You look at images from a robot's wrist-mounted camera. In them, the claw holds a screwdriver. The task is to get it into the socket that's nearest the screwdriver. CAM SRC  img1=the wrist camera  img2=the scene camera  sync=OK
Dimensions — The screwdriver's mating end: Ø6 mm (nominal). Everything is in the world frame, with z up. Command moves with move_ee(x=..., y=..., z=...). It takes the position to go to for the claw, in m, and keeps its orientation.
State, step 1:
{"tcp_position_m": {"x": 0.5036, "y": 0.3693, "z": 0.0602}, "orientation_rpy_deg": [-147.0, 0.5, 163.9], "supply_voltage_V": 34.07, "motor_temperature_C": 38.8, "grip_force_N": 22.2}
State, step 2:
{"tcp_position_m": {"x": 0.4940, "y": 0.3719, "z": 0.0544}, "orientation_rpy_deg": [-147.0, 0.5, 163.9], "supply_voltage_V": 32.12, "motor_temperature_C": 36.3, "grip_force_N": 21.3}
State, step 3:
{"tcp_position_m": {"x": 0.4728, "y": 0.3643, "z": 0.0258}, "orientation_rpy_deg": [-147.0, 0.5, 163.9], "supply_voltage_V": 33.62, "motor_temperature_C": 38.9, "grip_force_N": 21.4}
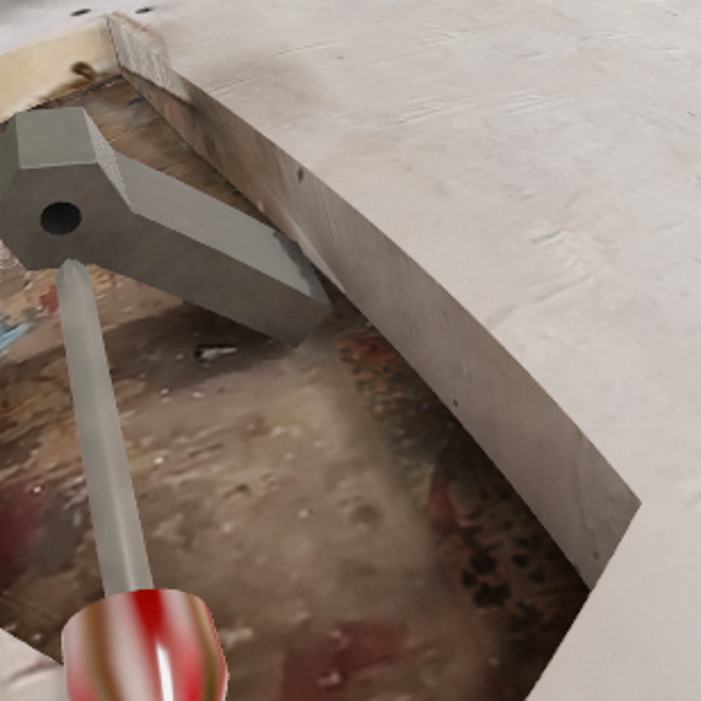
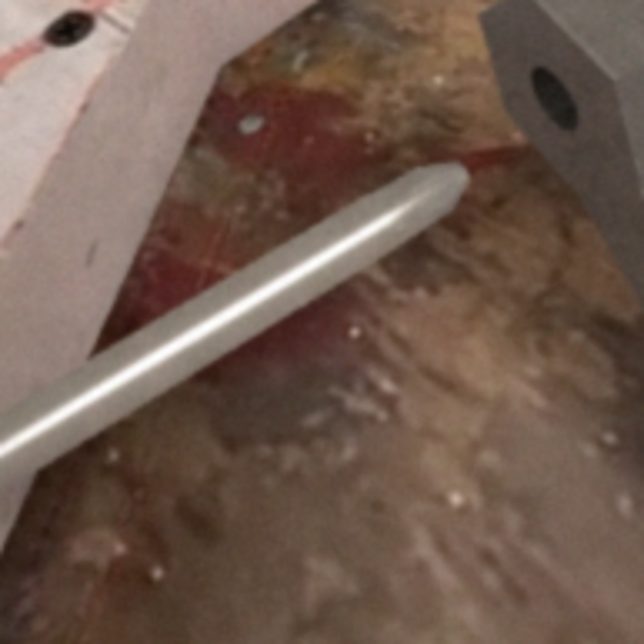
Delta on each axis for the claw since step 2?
{"x": -0.0212, "y": -0.0076, "z": -0.0286}
